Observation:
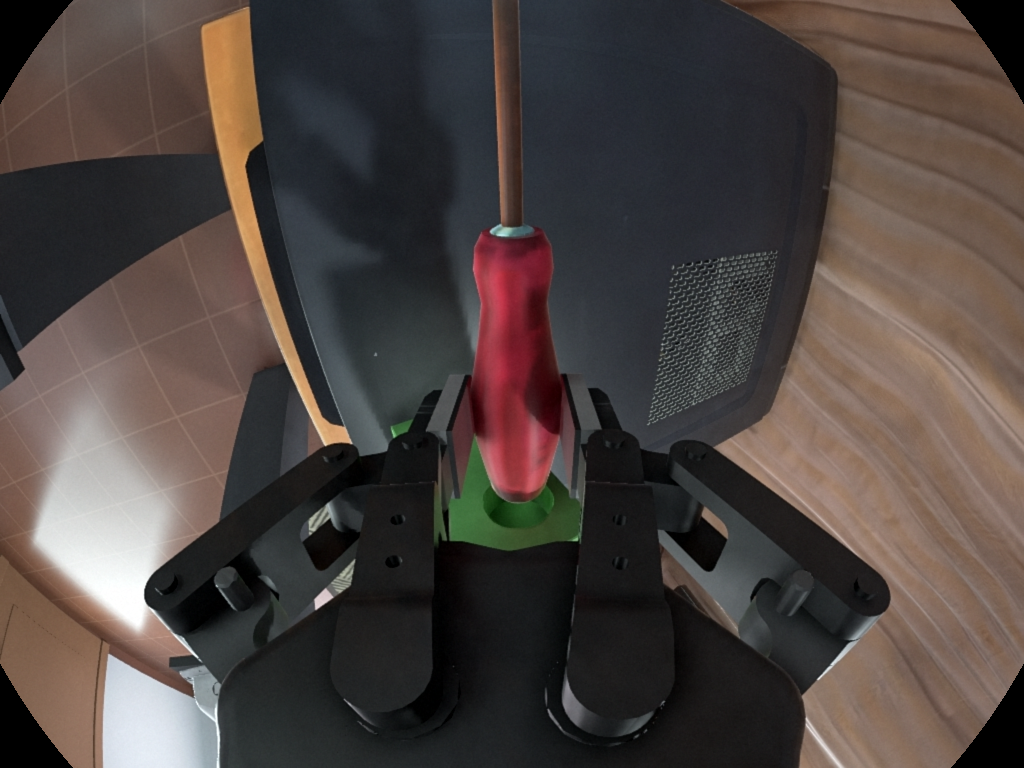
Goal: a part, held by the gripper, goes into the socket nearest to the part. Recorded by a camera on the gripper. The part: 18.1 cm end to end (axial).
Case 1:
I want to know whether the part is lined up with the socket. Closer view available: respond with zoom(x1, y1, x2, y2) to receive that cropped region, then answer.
zoom(340, 280, 670, 610)
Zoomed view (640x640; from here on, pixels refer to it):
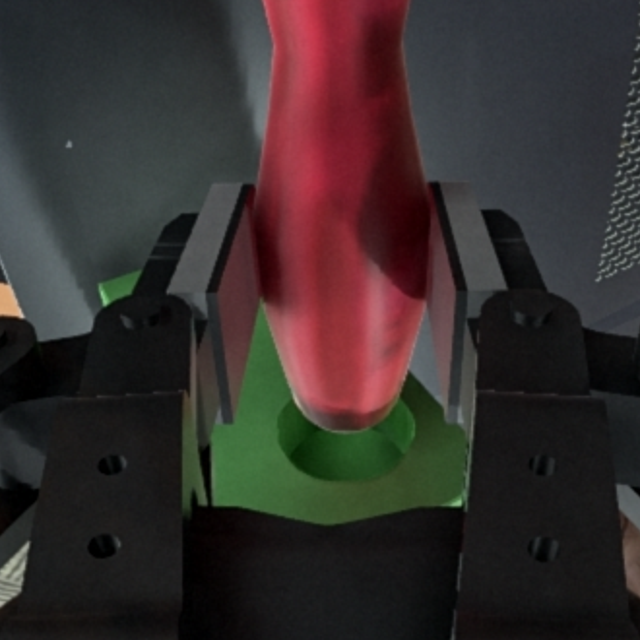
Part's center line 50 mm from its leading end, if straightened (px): x=341, y=201
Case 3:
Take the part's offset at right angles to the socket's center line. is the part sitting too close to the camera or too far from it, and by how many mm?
too far from the camera, 3 mm
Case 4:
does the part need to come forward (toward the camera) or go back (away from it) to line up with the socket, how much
forward, 3 mm
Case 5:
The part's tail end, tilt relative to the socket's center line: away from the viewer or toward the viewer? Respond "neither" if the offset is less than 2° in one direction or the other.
neither
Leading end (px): x=346, y=405
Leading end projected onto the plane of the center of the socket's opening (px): x=347, y=414
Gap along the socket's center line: 3 mm
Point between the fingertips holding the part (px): x=341, y=251
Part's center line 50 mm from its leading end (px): x=341, y=204
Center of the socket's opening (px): x=344, y=426
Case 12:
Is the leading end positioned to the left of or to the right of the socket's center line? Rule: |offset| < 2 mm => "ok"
ok
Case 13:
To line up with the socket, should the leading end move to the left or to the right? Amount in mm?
0 mm
